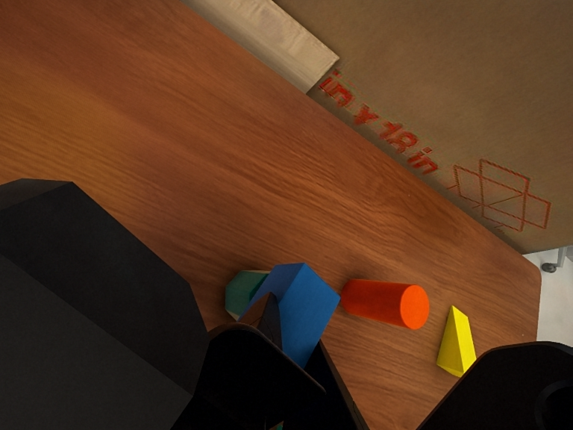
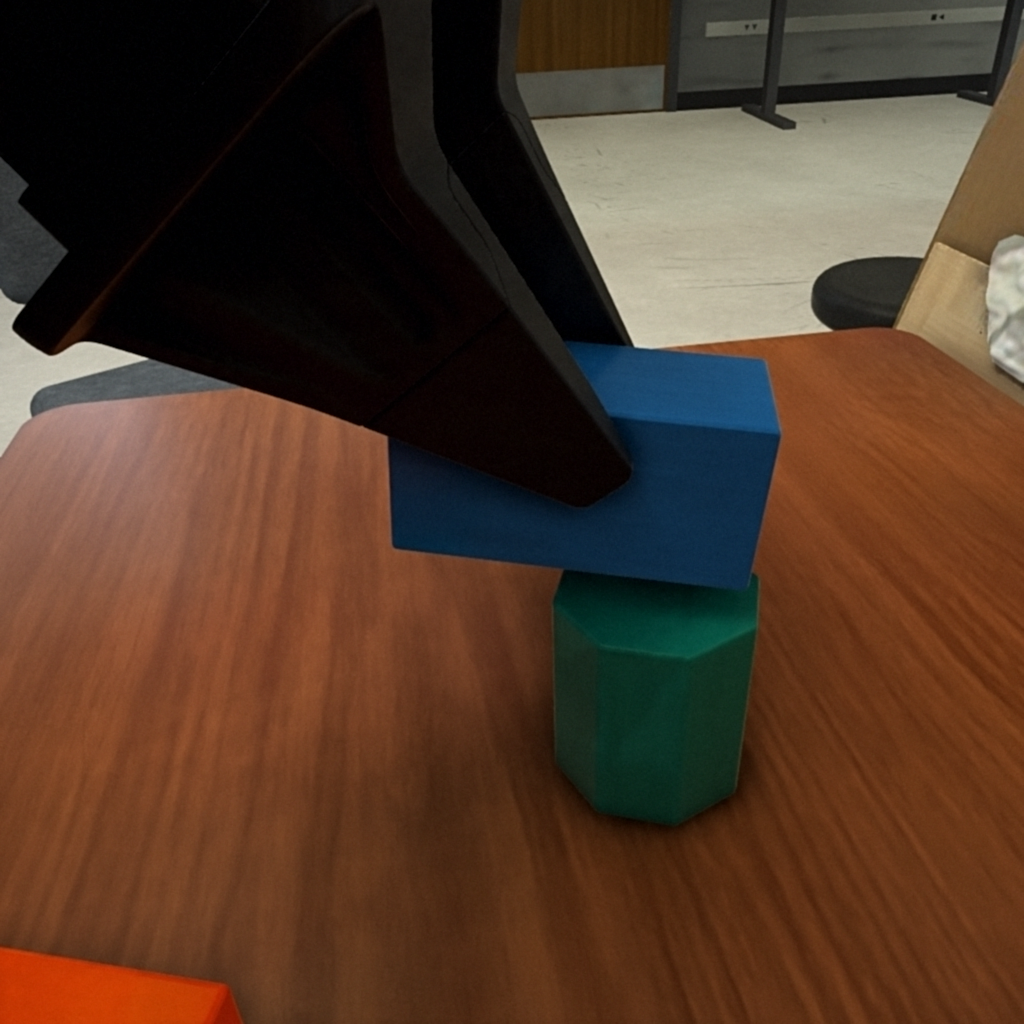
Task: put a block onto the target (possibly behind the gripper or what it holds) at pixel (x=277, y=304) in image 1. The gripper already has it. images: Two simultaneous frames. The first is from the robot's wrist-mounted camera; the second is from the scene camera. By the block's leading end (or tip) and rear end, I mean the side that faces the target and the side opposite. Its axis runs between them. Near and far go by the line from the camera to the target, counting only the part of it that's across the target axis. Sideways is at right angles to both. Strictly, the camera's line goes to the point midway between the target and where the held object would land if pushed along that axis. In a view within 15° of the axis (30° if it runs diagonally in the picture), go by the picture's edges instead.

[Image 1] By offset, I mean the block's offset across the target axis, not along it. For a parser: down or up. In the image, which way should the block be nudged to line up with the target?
up

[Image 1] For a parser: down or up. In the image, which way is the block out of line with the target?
down

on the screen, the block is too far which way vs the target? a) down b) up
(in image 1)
a

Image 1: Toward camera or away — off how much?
9 mm toward the camera.

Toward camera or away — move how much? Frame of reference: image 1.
9 mm away from the camera.

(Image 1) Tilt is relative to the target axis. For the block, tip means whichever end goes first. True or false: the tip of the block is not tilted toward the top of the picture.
True
